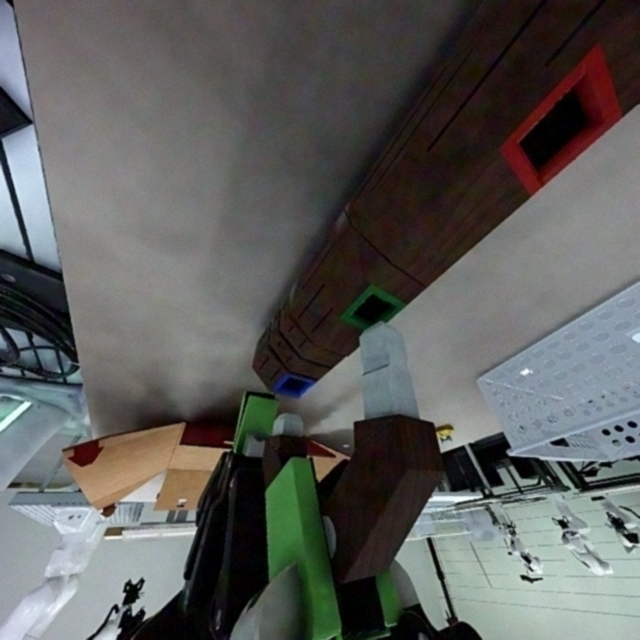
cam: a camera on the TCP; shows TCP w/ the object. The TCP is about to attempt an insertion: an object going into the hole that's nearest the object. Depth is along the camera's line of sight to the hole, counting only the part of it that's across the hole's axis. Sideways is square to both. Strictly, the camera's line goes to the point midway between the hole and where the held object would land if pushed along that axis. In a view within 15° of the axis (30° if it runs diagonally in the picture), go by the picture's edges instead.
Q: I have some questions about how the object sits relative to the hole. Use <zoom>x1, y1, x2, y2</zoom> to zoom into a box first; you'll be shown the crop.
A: <zoom>240, 210, 470, 440</zoom>
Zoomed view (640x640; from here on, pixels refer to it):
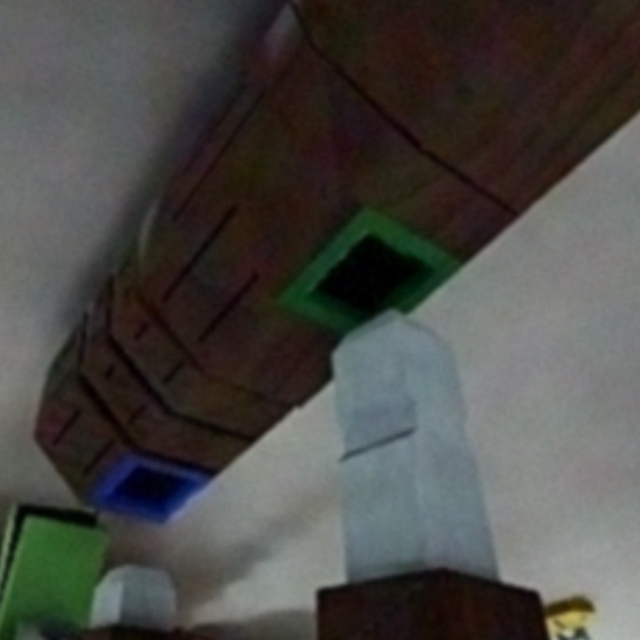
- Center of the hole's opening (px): (369, 283)
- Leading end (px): (389, 331)
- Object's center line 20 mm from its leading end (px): (406, 467)
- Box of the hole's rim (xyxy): [306, 233, 434, 326]
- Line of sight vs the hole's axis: 45°
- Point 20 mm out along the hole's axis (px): (407, 383)
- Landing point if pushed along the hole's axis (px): (370, 283)
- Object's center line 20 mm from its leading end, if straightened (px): (435, 451)

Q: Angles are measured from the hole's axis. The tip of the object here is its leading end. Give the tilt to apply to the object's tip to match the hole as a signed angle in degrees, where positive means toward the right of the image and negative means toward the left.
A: -11°

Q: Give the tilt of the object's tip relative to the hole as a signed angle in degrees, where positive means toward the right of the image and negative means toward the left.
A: +11°

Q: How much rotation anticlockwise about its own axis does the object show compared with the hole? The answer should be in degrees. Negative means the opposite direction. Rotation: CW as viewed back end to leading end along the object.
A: -1

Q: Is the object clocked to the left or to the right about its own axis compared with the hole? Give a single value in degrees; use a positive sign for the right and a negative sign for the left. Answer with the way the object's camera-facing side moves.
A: 1

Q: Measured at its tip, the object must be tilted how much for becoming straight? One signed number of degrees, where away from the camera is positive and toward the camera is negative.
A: +8°

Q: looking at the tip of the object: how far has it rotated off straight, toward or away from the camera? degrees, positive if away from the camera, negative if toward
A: -8°
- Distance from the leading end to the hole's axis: 0 mm
